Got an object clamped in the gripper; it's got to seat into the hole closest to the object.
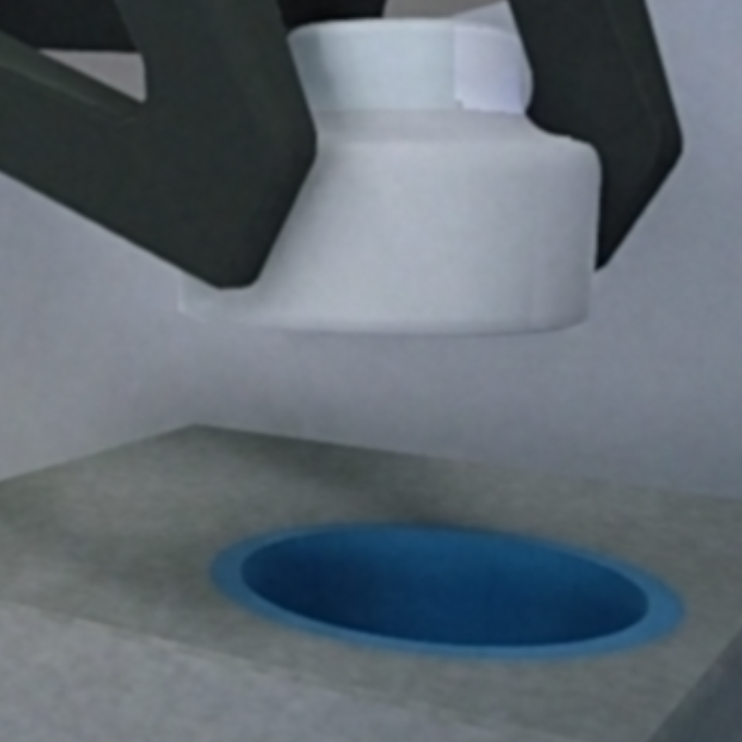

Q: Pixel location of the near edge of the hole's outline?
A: (438, 644)

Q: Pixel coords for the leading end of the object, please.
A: (378, 316)

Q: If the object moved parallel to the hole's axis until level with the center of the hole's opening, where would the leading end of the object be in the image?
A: (363, 598)

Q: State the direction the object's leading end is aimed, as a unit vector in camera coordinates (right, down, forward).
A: [0.00, 0.99, 0.16]

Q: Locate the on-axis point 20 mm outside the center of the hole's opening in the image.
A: (450, 364)

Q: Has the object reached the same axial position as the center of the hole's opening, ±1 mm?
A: no

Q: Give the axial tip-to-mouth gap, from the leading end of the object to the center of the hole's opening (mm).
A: 24.8 mm

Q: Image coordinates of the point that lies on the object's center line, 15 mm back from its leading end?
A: (385, 136)

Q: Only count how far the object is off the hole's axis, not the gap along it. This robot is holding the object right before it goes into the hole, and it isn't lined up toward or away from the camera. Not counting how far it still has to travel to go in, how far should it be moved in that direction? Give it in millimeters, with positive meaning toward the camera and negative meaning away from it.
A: -7.3 mm

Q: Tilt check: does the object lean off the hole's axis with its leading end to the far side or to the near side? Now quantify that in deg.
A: near side, 1 degree

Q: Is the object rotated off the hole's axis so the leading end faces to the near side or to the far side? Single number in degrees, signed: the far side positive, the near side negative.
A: -1
